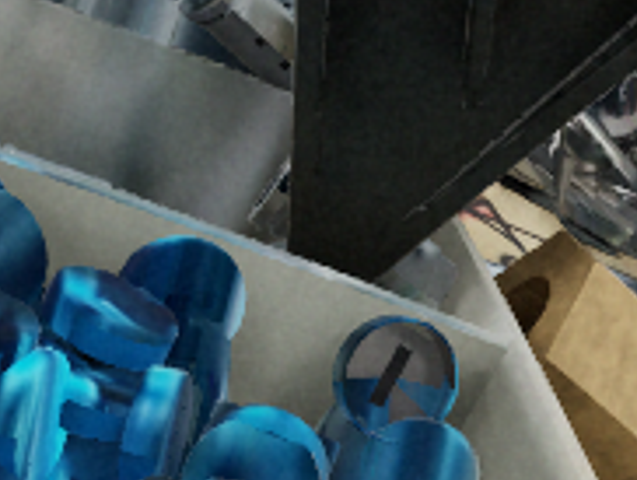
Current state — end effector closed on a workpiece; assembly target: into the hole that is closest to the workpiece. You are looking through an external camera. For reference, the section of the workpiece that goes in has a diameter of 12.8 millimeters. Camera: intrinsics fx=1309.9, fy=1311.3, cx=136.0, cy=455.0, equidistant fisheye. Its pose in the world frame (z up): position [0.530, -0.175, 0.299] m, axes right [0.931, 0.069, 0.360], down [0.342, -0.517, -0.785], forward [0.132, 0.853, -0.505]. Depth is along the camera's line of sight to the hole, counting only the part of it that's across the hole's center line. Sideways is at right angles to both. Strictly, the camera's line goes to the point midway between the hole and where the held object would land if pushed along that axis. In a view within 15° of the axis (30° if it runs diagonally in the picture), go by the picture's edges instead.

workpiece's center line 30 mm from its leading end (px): (275,180)
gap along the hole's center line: 11 mm
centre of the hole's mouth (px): (514,315)

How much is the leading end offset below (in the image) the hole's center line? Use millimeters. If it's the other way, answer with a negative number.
6

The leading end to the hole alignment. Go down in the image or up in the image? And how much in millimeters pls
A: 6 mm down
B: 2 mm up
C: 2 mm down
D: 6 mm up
D

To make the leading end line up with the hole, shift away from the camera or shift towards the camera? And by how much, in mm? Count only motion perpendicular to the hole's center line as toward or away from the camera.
towards, 2 mm
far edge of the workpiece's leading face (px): (429,291)

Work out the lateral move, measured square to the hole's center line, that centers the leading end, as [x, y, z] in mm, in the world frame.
[1.6, -0.6, 5.6]

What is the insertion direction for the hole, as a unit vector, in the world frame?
[0.96, 0.00, -0.28]
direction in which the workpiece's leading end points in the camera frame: [0.82, 0.55, 0.11]

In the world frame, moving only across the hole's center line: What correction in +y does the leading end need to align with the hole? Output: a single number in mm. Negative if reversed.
-1

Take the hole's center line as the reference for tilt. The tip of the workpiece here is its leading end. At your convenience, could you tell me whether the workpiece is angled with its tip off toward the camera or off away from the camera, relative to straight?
Toward

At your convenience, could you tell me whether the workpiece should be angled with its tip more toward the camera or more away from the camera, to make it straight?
Away
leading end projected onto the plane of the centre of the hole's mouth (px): (488,340)
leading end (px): (435,297)
